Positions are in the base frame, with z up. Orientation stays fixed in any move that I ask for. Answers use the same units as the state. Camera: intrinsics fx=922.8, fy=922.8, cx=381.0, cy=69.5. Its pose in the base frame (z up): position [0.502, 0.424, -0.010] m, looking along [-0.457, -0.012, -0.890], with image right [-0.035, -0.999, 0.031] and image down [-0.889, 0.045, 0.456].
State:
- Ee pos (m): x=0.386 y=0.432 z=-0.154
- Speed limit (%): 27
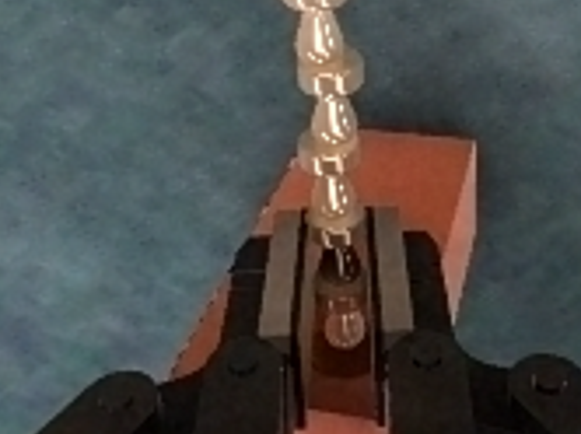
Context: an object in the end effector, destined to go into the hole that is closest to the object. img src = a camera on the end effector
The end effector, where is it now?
x=0.386 y=0.432 z=-0.154
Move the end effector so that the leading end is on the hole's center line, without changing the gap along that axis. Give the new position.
x=0.386 y=0.432 z=-0.151
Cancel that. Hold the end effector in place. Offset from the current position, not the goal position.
x=0.000 y=0.000 z=0.000
